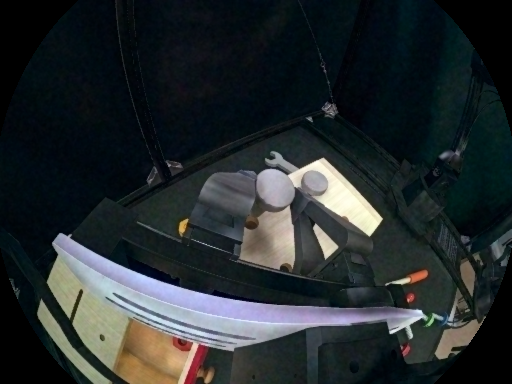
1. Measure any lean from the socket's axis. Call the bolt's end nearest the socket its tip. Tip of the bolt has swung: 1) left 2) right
1

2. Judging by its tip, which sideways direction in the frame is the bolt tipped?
Left

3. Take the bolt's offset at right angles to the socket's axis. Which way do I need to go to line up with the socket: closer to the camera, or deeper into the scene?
Closer to the camera.

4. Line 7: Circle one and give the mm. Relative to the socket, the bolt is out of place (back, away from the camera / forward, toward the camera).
Back, away from the camera, 10.4 mm

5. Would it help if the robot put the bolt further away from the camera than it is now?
No

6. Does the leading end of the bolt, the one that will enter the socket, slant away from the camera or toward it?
away
